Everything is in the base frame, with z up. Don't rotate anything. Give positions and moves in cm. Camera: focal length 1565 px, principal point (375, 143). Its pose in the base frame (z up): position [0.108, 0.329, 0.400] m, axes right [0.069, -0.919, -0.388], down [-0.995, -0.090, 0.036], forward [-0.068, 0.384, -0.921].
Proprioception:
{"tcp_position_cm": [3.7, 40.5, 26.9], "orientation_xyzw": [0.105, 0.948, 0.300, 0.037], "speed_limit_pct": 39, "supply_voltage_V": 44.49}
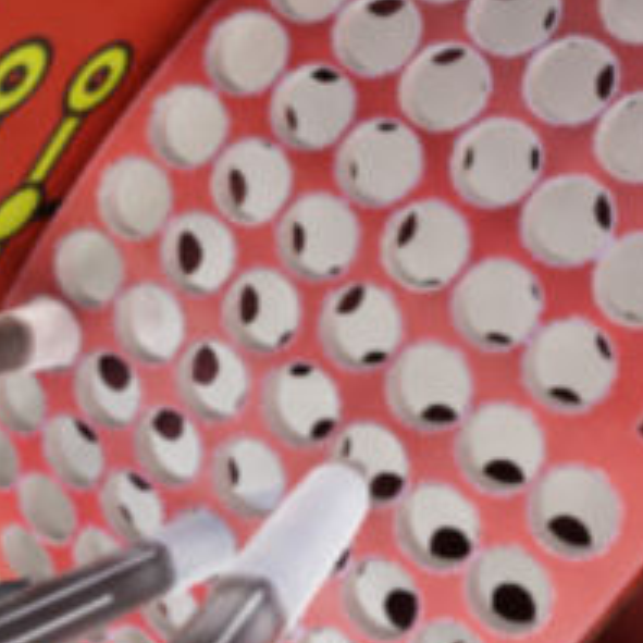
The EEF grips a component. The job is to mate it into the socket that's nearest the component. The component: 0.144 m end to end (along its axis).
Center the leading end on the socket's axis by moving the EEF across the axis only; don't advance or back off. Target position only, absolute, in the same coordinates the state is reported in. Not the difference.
[3.7, 40.5, 26.9]
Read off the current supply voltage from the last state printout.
44.49 V
